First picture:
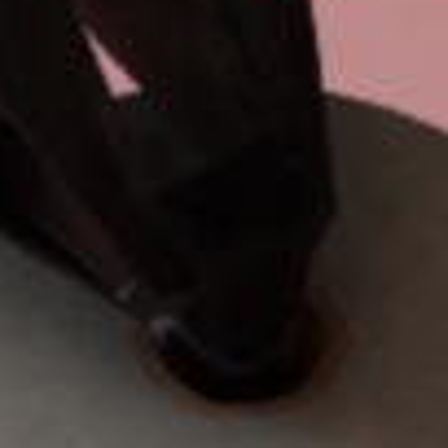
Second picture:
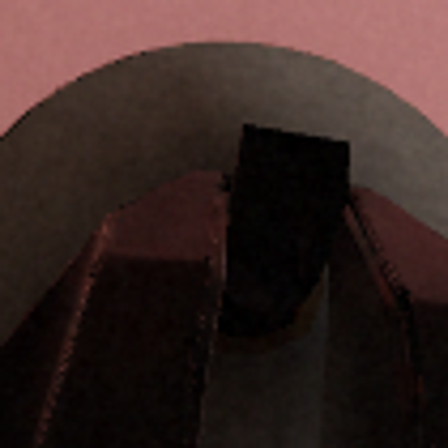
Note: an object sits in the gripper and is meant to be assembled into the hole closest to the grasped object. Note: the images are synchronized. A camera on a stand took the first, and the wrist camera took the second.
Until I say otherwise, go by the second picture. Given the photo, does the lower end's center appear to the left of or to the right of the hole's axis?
Right
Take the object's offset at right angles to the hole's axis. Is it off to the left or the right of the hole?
right
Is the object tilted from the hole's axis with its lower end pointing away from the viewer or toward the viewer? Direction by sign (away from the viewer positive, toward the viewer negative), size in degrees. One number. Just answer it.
-11
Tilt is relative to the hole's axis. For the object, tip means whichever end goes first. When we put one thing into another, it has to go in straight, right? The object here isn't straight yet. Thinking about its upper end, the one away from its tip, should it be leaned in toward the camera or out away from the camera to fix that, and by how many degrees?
In toward the camera, 11 degrees.
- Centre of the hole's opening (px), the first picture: [241, 338]
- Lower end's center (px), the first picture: [221, 317]
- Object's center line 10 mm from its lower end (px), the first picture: [234, 243]
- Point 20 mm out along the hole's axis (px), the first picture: [241, 155]
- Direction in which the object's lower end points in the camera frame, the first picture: [-0.19, 0.46, 0.87]
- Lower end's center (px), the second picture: [265, 264]
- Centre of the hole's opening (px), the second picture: [245, 272]
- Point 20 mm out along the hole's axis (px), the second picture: [271, 179]
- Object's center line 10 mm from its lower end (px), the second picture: [282, 203]
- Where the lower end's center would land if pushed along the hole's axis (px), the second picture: [261, 277]
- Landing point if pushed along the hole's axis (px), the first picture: [222, 345]
